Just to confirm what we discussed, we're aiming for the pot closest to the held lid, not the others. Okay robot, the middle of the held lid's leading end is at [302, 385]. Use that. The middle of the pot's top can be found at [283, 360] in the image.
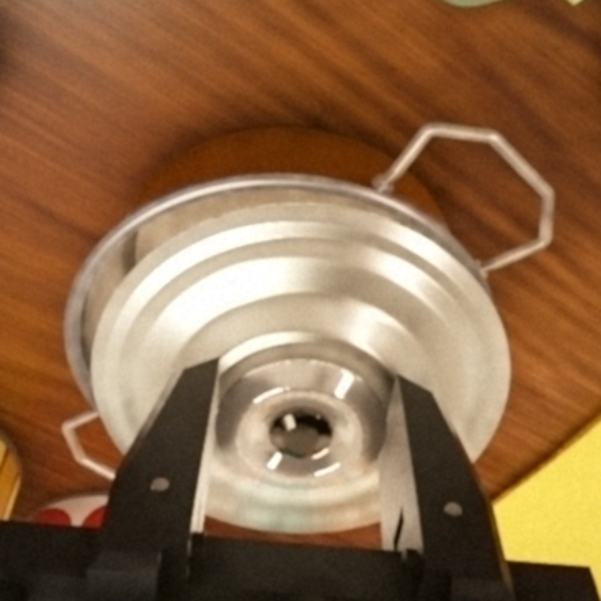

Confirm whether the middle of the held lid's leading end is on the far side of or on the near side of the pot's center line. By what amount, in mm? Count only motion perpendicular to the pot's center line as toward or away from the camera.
near side, 0.5 mm

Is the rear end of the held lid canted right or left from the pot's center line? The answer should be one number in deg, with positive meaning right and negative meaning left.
0

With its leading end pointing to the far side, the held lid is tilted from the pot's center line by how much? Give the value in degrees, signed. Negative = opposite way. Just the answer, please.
+7

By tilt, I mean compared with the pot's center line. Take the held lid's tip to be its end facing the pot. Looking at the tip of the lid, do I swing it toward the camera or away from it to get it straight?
Toward

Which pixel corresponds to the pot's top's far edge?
[280, 492]

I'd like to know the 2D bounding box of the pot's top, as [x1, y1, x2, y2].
[64, 176, 498, 491]

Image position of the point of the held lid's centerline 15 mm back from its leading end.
[300, 431]

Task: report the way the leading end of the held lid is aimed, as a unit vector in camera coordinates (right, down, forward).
[-0.02, -0.53, 0.85]

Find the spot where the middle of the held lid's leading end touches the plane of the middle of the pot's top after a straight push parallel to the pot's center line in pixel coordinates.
[302, 359]

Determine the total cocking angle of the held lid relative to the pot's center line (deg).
7°

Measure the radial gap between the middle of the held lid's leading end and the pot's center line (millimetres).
4.4 mm
